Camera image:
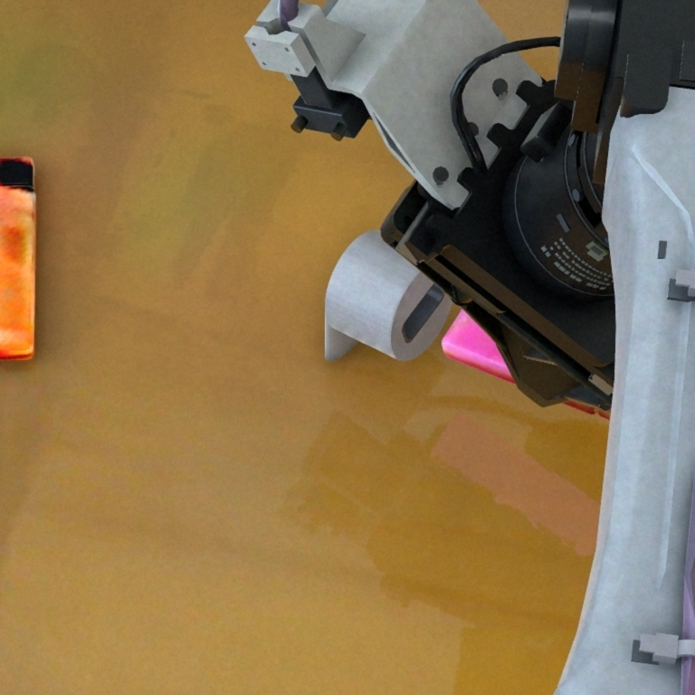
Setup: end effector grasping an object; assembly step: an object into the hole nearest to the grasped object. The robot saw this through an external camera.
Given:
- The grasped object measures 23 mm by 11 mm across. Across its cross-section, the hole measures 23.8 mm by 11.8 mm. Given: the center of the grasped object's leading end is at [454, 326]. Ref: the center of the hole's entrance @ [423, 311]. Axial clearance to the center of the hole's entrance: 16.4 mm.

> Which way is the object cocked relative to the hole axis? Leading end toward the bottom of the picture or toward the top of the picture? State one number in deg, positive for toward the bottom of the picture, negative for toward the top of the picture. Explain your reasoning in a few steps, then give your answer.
Leading end at [454, 326]
10 mm back along its center line: [477, 335]
If it were straight, that would be at [476, 336]
The difference has a component of 1.6 px toward the top of the picture
At about 2.68 px/mm, that's 1.6 / 2.68 = 0.6 mm
Its tail end leans asin(0.6 / 10) = 3° that way, so its leading end points toward the bottom of the picture
Answer: 3
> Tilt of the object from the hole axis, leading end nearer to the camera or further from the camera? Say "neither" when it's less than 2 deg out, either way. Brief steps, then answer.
If it were straight, the object would be seen about 63° from end-on
It's seen about 67° from end-on
Its tail end leans 67 - 63 = 4° further from the camera, so its leading end points nearer to the camera
Answer: Nearer
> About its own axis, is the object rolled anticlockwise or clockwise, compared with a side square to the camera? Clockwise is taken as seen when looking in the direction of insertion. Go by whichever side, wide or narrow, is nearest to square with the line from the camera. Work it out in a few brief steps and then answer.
Across its leading end, its midline runs from [440, 349] to [469, 304]
Square to the camera, that would run from [444, 354] to [465, 299]
So it's rolled about 27° clockwise
Answer: Clockwise
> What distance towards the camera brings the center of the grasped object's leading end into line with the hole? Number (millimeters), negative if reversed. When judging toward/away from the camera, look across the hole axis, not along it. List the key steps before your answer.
Leading end at [454, 326], hole at [423, 311]
Gap along the axis ≈ 16.4 mm
Pushed straight in, it lands at [419, 309]
Its miss has a component of 3.8 px nearer to the camera
Scale that way ≈ 1.21 px/mm
Offset = 3.8 / 1.21 = 3.1 mm
Answer: -3.1
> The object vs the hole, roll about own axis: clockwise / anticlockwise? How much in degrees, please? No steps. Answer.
Clockwise, 2 deg
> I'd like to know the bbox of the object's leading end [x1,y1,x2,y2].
[438, 296, 471, 356]
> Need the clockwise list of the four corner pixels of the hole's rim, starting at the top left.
[437, 279], [444, 296], [409, 343], [402, 326]
